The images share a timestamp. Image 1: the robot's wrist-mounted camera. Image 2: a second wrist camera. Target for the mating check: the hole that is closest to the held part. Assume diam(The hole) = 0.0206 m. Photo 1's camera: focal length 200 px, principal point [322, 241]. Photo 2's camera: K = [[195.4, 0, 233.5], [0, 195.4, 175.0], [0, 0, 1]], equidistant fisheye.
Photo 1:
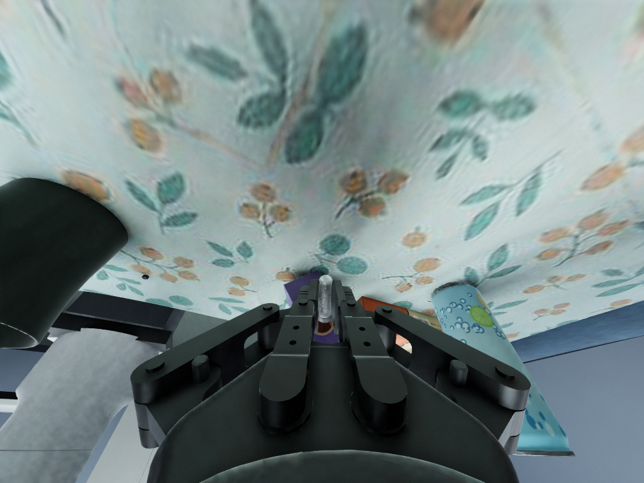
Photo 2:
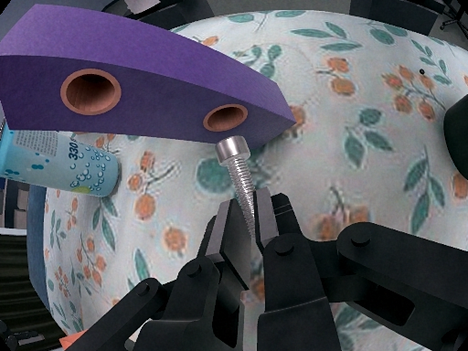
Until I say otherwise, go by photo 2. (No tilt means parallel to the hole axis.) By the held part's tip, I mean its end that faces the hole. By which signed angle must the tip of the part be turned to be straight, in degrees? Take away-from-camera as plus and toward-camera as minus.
+4.2°
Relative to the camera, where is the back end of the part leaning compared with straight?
Away from the camera
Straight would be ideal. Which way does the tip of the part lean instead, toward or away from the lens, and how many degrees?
Toward the lens, 4.2°
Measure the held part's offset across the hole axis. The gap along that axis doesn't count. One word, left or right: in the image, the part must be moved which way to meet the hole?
right
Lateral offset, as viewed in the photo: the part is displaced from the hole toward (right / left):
Left
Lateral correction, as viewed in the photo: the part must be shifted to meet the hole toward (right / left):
Right
